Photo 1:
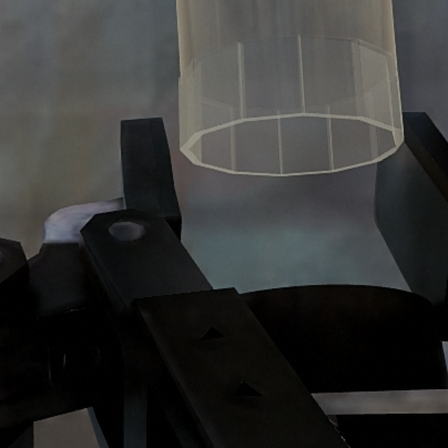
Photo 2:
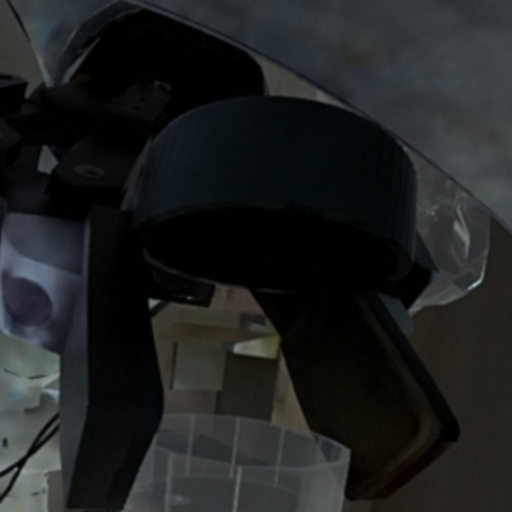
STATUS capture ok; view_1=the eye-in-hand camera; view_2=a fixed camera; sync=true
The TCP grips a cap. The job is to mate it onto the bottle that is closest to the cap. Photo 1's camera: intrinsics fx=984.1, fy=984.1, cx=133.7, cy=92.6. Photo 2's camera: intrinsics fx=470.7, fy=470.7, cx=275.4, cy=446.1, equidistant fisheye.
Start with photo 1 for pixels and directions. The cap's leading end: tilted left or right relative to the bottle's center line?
Left
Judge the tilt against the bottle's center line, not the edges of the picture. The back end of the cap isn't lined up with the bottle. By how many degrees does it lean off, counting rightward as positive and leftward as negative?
+3°
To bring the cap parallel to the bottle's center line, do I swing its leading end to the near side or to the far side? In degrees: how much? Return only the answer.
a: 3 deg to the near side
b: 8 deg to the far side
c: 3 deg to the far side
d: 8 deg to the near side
d
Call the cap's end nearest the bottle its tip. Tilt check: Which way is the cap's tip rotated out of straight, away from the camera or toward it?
The tip is rotated 8° away from the camera.
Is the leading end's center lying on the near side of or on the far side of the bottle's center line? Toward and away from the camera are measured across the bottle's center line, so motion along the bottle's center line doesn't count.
Far side
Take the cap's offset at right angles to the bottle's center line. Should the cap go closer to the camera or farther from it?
Closer
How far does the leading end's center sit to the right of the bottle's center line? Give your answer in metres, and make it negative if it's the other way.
-0.0005
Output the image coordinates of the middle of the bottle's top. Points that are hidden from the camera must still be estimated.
(291, 148)
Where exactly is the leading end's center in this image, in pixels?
(297, 322)
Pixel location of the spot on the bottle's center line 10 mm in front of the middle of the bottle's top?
(294, 210)
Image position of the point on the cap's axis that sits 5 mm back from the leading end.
(301, 356)
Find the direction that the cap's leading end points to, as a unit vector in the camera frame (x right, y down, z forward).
[-0.04, -0.89, 0.46]
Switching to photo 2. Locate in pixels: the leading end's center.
(270, 260)
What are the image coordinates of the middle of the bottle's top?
(238, 435)
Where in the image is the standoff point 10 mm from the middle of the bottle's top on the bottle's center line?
(247, 371)
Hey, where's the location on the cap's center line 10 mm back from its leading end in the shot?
(276, 199)
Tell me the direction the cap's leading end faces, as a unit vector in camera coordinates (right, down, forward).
[-0.10, 0.99, 0.09]
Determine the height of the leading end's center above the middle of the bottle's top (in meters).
0.0269
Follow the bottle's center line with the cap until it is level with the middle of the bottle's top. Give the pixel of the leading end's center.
(245, 439)
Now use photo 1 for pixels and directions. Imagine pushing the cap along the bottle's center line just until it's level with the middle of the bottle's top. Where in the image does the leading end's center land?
(288, 152)
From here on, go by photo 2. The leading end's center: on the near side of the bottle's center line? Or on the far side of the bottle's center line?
Near side
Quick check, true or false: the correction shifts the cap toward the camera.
False
